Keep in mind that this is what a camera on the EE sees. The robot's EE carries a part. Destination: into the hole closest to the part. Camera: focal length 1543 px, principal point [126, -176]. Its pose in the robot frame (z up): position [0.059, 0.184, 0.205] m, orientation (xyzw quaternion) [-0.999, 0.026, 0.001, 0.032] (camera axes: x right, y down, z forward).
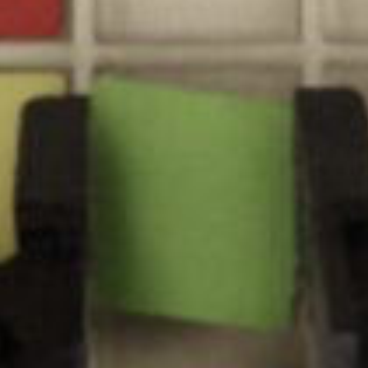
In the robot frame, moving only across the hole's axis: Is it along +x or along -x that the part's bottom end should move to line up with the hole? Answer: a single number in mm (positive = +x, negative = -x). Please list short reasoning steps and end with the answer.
Move right ≈ 1.8 mm, along [1.00, -0.05, 0.00]
Move down in the image ≈ -0.9 mm, along [-0.05, -1.00, 0.00]
x: 1.8 × 1.0 + -0.9 × -0.05 = 1.8 mm
So: +1.8
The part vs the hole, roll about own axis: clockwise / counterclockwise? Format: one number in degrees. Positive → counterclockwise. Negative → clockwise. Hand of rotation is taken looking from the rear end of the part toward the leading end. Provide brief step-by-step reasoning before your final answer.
Across its leading end, its midline runs from [81, 184] to [298, 214]
Matched to the hole, that would run from [80, 199] to [299, 199]
So it's rolled about 8° clockwise
So: -8
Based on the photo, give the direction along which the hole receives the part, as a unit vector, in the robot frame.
[0.00, 0.00, -1.00]
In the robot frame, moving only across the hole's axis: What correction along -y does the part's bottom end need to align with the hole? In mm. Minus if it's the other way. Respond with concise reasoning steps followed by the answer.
Move right ≈ 1.8 mm, along [1.00, -0.05, 0.00]
Move down in the image ≈ -0.9 mm, along [-0.05, -1.00, 0.00]
y: 1.8 × -0.05 + -0.9 × -1.0 = 0.8 mm
So: -0.8
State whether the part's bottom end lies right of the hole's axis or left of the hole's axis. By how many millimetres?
1.8 mm left
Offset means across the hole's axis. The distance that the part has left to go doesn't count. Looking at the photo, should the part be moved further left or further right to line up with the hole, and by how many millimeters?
Further right, 1.8 mm
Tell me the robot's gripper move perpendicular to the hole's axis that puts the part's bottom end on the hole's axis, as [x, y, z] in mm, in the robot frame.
[1.8, 0.8, 0.0]
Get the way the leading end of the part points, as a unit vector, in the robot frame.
[0.00, 0.02, -1.00]
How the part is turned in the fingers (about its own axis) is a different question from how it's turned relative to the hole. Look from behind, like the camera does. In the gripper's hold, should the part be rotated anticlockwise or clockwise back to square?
It should be rotated anticlockwise by 9 degrees.
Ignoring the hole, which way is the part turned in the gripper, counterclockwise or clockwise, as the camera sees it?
It's turned clockwise in the gripper.
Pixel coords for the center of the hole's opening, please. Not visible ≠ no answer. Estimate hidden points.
[199, 171]
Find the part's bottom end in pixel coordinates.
[189, 199]
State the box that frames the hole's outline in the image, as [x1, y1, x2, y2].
[93, 65, 305, 278]
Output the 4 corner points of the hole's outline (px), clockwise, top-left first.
[93, 65], [303, 65], [305, 278], [94, 278]
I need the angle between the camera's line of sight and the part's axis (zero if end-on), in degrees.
12
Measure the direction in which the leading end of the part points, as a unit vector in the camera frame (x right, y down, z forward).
[0.01, 0.04, 1.00]
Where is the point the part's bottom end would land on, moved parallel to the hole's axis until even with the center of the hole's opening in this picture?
[185, 178]
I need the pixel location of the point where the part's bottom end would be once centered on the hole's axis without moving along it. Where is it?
[204, 192]
